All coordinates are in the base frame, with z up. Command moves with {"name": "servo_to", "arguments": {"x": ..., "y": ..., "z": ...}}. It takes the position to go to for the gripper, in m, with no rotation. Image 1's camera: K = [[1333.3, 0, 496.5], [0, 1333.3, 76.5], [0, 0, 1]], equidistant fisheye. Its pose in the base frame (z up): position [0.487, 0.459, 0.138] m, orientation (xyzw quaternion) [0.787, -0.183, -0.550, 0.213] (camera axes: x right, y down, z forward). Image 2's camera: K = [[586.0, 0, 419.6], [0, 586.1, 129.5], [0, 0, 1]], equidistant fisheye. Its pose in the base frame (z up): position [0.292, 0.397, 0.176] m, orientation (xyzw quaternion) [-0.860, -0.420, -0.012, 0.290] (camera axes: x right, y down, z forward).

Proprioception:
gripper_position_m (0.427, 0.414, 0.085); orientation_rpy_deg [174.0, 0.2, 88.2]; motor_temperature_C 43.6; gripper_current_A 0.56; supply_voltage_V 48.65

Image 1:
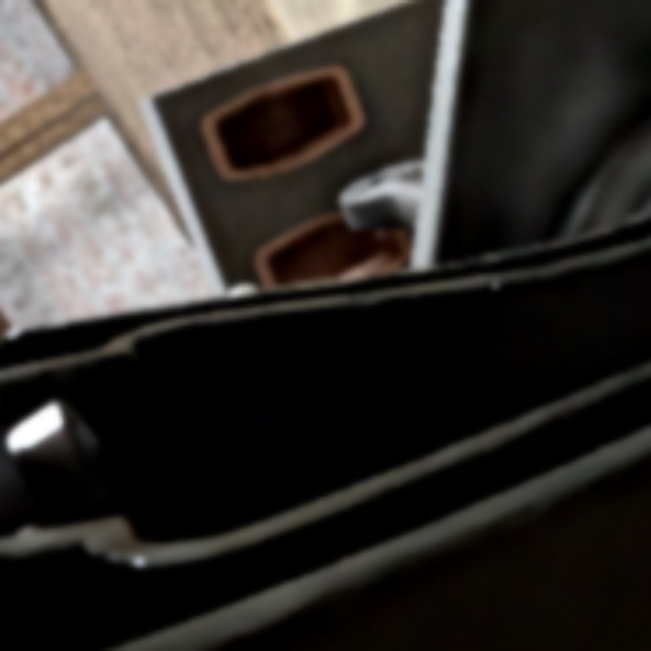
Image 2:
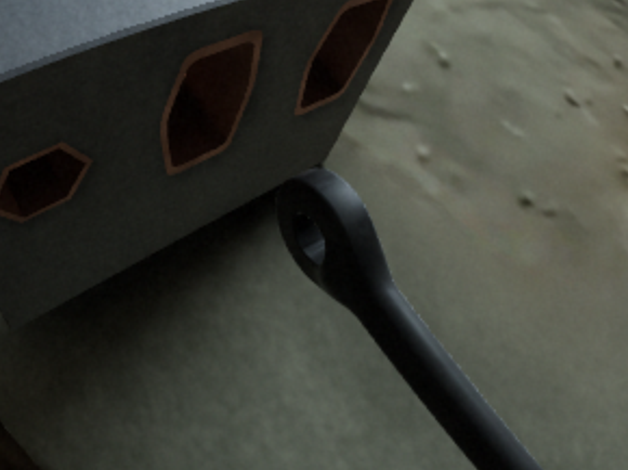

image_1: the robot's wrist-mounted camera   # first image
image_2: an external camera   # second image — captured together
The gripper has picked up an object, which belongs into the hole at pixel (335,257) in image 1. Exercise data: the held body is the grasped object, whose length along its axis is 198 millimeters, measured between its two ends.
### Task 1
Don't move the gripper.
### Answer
{"name": "servo_to", "arguments": {"x": 0.427, "y": 0.414, "z": 0.085}}
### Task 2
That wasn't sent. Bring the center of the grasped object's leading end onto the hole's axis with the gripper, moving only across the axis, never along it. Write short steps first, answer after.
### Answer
Now at (0.427, 0.414, 0.085)
Move by (0.000, -0.007, 0.011)
x: 0.427 + 0.000 = 0.427
y: 0.414 - 0.007 = 0.407
z: 0.085 + 0.011 = 0.096
Answer: {"name": "servo_to", "arguments": {"x": 0.427, "y": 0.407, "z": 0.096}}
